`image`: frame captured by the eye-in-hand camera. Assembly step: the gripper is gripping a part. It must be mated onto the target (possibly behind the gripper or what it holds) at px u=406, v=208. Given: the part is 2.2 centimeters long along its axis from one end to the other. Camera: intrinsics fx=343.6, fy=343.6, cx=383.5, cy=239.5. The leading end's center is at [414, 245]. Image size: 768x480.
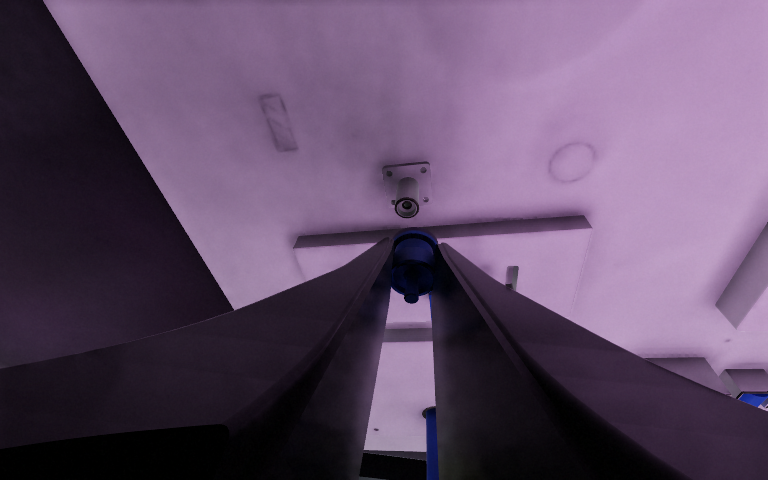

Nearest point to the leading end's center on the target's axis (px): [405, 241]
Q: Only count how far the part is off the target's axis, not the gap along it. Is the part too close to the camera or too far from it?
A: Too far
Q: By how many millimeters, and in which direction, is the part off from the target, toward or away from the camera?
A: 1.7 mm away from the camera
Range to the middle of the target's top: 11.7 cm
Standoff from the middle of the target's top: 17.7 mm
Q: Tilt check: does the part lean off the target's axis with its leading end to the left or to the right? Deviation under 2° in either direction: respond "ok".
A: ok
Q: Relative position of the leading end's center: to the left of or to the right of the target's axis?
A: Right
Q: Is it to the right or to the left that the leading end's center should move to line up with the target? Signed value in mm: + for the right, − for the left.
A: -2.8
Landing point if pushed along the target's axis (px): [414, 213]
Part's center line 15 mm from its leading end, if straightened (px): [413, 281]
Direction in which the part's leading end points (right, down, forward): [0.10, -0.59, 0.80]
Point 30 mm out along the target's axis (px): [403, 268]
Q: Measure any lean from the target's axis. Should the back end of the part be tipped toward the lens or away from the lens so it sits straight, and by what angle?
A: Away from the lens, 2°
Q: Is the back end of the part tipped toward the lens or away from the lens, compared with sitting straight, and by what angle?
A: Toward the lens, 2°
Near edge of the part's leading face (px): [415, 225]
